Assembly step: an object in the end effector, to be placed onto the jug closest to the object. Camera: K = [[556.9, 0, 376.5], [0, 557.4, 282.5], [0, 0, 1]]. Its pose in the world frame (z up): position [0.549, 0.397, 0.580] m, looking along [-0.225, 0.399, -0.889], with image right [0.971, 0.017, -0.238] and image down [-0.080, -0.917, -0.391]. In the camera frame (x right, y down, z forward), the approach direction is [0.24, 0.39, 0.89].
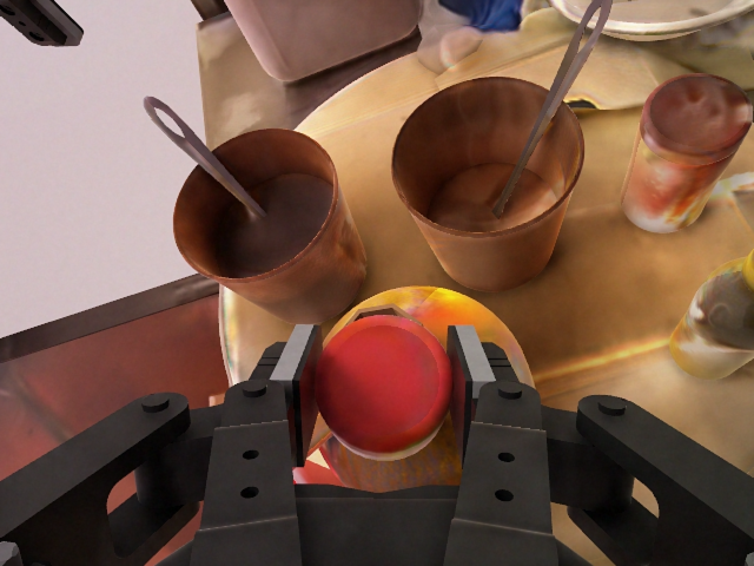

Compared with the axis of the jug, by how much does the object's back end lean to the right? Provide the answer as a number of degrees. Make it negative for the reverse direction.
13
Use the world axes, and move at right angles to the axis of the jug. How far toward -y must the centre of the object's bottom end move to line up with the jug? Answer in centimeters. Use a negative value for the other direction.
-1.7
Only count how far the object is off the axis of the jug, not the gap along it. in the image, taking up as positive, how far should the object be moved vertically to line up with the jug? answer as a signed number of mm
+17 mm
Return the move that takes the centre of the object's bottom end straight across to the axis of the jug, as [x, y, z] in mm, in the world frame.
[-3.4, 16.6, 0.0]
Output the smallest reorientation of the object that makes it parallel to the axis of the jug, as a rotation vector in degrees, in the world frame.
[0, -13, 0]
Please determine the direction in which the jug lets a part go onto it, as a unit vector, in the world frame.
[0.00, 0.00, -1.00]
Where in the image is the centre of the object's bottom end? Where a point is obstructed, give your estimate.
[384, 396]
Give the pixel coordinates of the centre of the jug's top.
[379, 348]
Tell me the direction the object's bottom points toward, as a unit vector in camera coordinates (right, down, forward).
[0.02, 0.39, 0.92]
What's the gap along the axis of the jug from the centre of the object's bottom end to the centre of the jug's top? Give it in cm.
0.7 cm
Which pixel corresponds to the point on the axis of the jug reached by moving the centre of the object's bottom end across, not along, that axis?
[374, 341]
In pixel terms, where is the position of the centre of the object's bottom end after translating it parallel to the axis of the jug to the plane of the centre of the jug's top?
[390, 401]
